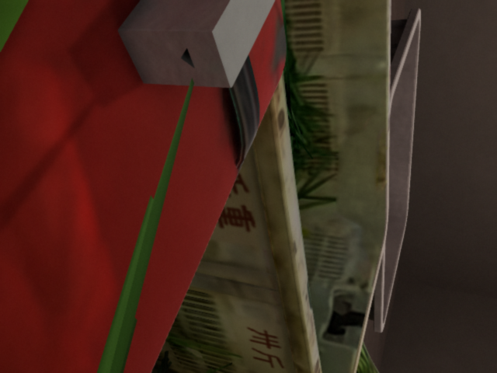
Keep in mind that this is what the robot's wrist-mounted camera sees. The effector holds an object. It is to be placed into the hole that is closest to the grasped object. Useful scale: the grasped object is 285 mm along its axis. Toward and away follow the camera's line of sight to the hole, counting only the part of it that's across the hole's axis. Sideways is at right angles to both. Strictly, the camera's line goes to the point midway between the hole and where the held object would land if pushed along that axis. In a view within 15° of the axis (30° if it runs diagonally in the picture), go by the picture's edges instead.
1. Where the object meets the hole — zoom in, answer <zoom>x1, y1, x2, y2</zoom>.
<zoom>120, 10, 270, 160</zoom>
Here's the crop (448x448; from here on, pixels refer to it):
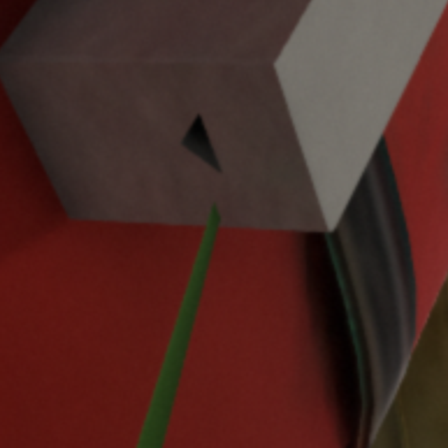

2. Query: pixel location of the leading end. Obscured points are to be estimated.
(215, 209)

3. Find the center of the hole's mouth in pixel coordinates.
(195, 143)

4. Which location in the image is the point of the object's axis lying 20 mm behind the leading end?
(166, 375)

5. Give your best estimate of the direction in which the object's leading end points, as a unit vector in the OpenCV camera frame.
[0.12, -0.78, 0.61]

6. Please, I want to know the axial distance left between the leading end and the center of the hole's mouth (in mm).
4 mm

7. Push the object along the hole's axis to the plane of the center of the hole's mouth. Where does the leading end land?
(230, 183)

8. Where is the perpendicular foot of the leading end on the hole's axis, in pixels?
(179, 170)

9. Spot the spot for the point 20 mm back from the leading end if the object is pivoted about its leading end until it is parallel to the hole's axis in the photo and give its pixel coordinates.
(120, 376)

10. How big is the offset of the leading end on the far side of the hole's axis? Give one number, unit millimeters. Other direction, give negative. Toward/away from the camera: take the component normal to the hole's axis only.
+2

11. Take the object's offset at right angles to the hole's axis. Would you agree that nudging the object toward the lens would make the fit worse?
No

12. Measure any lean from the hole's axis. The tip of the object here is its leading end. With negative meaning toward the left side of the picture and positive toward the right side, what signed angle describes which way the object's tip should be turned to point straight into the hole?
+9°

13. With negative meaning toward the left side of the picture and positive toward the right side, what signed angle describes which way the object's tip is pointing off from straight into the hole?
-9°

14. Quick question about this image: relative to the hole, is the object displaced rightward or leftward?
It's displaced rightward.

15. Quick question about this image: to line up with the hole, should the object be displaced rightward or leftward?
It should be displaced leftward.

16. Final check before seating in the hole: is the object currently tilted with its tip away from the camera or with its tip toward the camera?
It is tilted with its tip 8° away from the camera.

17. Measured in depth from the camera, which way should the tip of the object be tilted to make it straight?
Toward the camera
